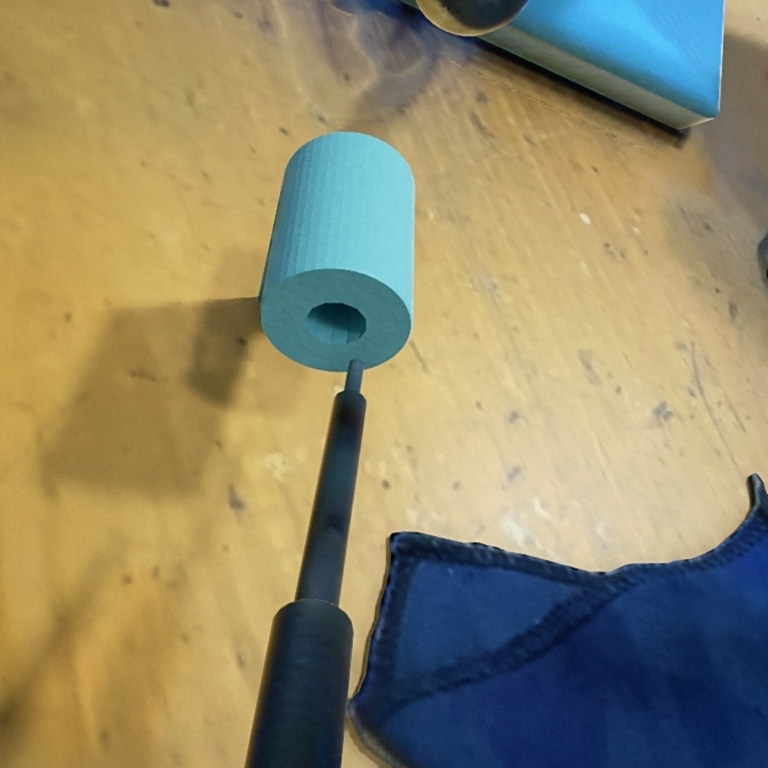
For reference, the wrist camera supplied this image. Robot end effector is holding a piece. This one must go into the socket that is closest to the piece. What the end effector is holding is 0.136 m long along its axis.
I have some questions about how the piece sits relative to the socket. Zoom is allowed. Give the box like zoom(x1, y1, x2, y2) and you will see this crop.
zoom(220, 280, 560, 620)
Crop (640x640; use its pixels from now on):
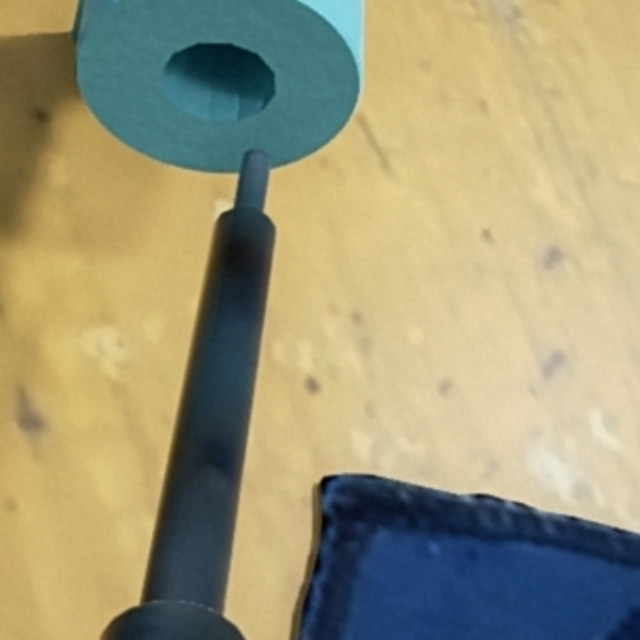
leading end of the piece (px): [256, 160]
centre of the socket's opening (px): [218, 82]
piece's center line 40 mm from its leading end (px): [199, 559]
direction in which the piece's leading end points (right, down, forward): [0.06, -0.59, 0.81]
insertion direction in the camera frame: [0.03, -0.77, 0.63]
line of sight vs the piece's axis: 35°
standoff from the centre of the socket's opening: 0.80 cm
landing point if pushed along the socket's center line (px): [261, 86]
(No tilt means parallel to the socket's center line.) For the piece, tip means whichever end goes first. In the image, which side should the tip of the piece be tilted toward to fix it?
Left
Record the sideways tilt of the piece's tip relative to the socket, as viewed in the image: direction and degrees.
Right, 3°
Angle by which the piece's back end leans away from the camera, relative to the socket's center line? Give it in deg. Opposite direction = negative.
-14
